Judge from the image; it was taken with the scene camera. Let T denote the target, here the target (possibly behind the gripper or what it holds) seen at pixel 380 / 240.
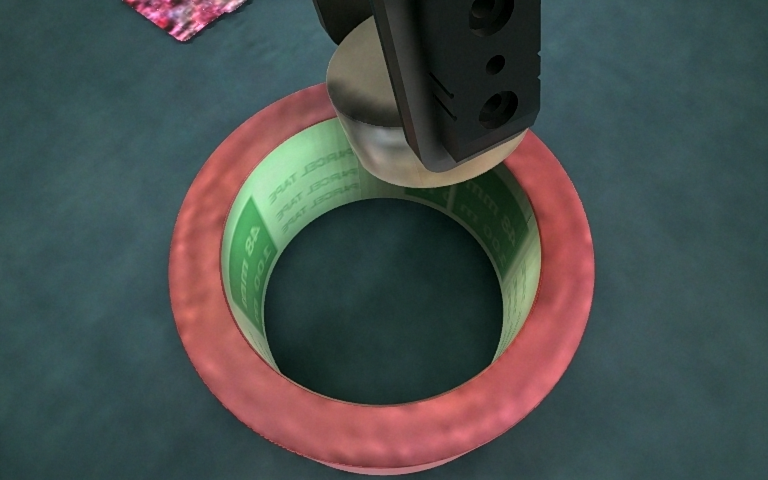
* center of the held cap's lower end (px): [438, 119]
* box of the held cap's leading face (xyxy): [351, 59, 533, 190]
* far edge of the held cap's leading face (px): [443, 60]
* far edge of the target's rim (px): [390, 109]
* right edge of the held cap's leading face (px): [533, 105]
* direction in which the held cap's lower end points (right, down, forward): [0.26, 0.57, 0.78]
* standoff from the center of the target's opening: 17.8 mm
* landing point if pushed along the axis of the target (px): [433, 162]
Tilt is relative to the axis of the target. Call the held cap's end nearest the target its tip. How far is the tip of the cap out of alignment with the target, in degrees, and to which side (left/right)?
15 degrees, right
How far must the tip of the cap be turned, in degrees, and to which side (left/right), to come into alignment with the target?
15 degrees, left
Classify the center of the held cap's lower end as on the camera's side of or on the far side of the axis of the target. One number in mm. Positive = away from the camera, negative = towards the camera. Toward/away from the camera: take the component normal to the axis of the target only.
22.1
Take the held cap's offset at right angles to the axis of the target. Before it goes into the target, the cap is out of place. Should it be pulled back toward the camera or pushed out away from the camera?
Pulled back
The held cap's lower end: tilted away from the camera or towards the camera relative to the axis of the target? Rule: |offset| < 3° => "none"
towards
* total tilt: 18°
